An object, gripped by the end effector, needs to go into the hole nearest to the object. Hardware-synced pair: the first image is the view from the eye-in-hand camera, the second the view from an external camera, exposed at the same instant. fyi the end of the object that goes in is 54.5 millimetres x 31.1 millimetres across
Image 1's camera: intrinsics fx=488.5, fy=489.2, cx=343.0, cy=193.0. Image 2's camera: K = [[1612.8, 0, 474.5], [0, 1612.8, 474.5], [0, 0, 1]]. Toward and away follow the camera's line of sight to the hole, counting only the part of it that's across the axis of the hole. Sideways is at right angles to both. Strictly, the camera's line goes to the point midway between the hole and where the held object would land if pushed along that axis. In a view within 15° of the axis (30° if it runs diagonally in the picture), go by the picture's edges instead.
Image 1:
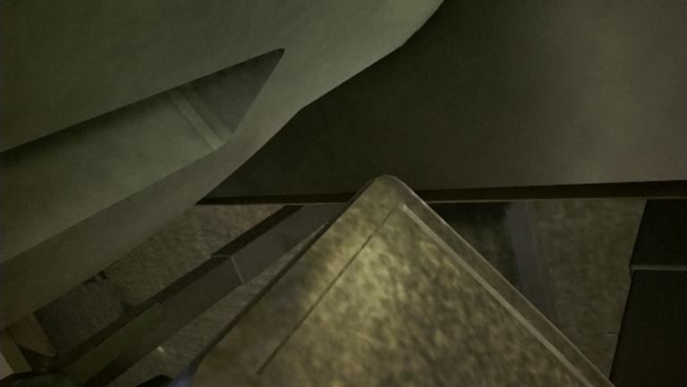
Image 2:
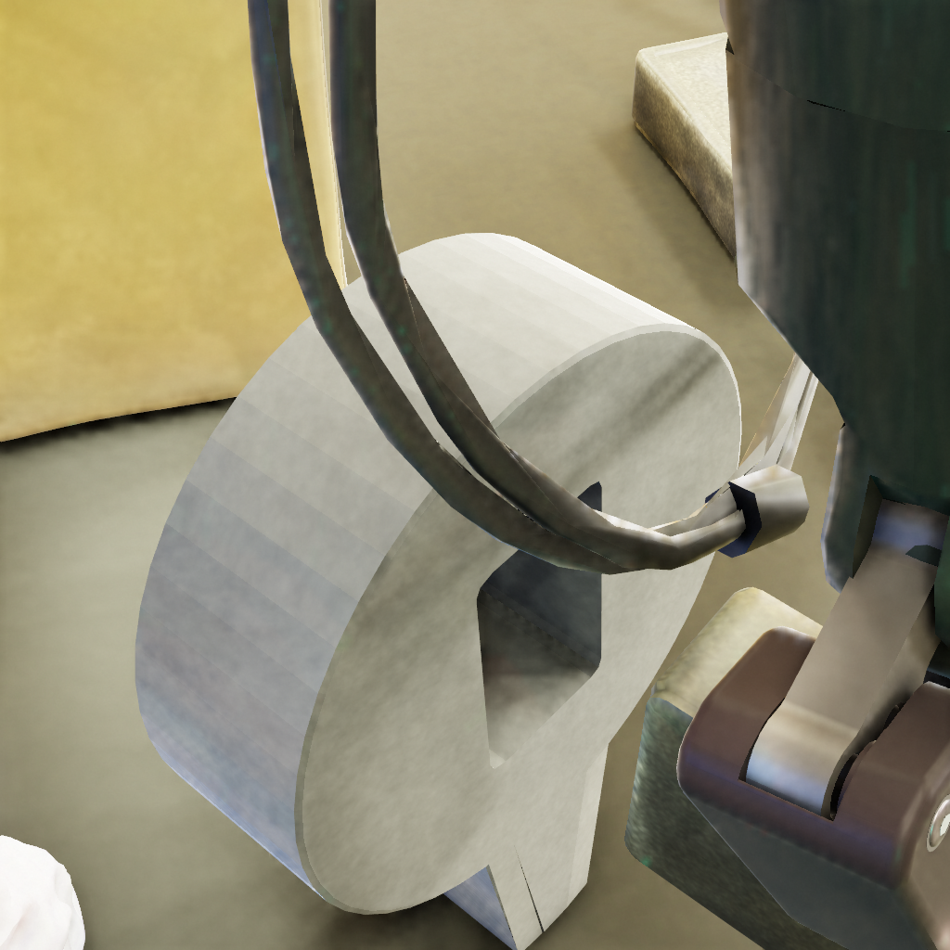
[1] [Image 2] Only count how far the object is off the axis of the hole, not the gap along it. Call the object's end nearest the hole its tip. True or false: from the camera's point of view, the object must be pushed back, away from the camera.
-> False
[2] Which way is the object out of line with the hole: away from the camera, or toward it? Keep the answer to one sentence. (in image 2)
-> It is out of line away from the camera.
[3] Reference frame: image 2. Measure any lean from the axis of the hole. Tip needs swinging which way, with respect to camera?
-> Away from the camera.
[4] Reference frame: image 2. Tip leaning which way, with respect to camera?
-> Toward the camera.
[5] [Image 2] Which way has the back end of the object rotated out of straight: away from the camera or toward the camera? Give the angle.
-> Away from the camera, 4.2°
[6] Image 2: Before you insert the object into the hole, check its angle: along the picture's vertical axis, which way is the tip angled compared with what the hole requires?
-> Down
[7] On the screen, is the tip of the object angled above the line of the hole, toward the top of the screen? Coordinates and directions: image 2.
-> No
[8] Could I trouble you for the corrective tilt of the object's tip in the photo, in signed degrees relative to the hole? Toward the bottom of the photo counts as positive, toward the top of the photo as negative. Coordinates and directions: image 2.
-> -2.0°
